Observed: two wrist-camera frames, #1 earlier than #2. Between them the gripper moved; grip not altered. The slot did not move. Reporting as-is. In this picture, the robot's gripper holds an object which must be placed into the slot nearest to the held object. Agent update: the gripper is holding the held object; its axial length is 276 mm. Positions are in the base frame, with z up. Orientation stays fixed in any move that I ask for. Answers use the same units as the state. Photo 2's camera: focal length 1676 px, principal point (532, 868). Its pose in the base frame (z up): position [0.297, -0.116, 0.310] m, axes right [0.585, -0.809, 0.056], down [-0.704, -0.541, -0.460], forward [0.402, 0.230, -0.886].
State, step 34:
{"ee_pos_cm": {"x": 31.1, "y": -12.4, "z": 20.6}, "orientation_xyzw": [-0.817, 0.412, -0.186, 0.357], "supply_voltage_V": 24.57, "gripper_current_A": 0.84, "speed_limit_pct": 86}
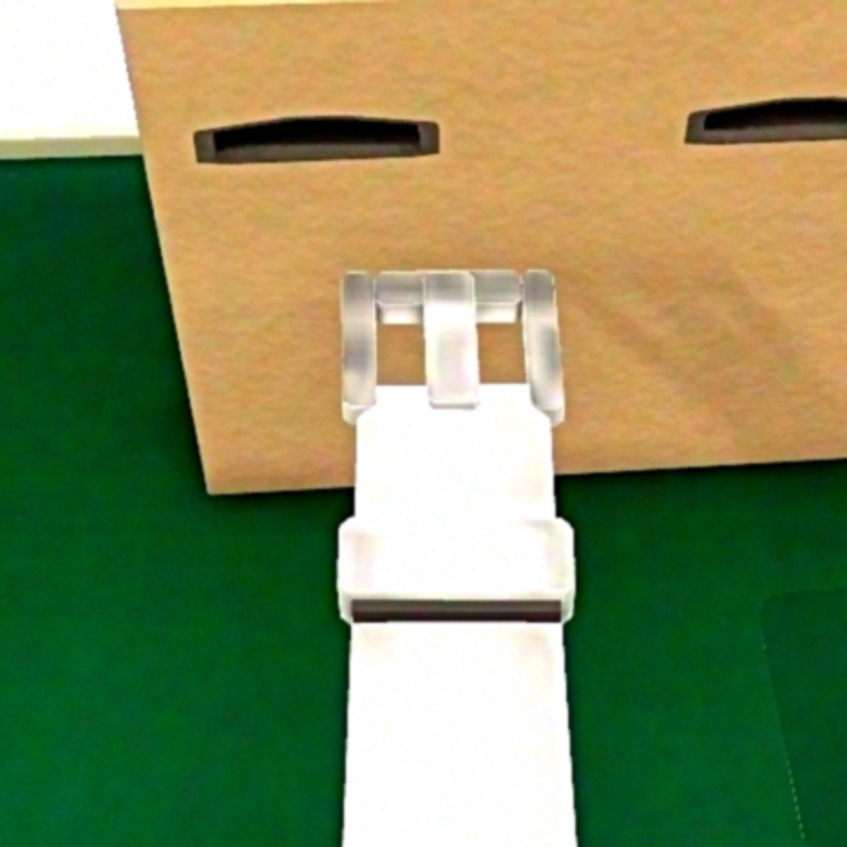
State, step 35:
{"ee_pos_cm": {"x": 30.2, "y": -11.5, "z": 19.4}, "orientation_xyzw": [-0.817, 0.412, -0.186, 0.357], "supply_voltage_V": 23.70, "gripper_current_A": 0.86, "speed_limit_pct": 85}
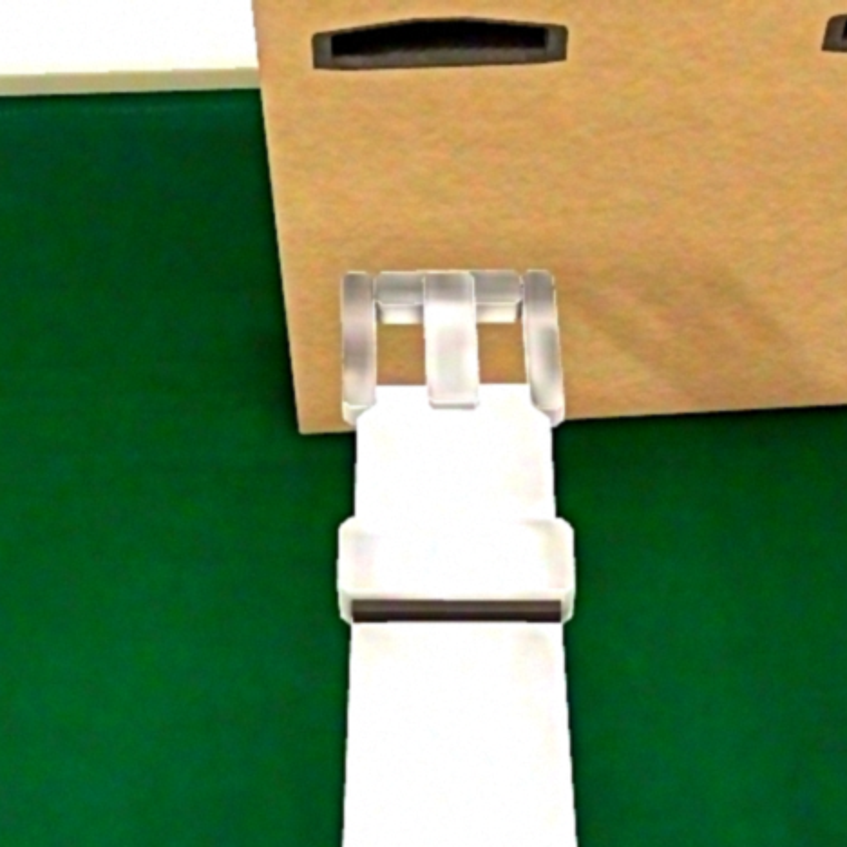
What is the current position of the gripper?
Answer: {"x": 30.2, "y": -11.5, "z": 19.4}
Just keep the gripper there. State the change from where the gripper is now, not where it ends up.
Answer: {"x": 0.0, "y": 0.0, "z": 0.0}
